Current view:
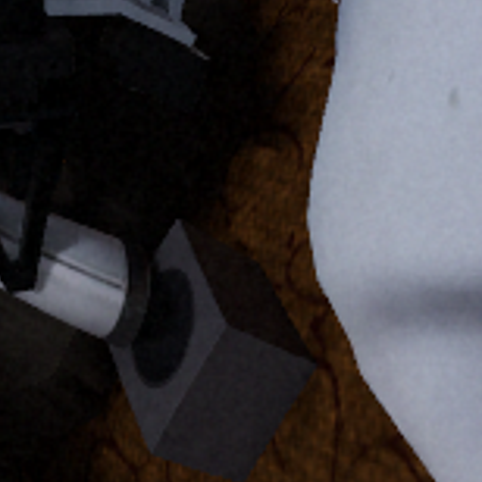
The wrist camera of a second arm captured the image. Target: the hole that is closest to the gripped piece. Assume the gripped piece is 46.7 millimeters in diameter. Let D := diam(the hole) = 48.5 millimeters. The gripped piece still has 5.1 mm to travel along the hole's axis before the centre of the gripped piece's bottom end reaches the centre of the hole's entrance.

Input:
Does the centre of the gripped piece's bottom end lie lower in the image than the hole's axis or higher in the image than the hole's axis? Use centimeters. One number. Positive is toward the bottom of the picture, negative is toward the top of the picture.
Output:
-0.58

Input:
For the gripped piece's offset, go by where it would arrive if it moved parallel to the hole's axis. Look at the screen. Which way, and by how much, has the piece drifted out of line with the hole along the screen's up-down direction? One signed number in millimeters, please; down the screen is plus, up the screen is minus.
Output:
-5.8 mm

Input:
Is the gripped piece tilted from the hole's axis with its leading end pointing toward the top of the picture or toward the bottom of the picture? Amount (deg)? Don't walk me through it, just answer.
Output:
4° up

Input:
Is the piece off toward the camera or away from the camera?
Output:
away from the camera
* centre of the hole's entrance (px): [162, 327]
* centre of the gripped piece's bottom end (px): [127, 295]
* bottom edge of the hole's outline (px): [148, 381]
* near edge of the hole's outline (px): [188, 339]
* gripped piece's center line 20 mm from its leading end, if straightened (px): [93, 277]
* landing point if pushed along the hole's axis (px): [136, 300]
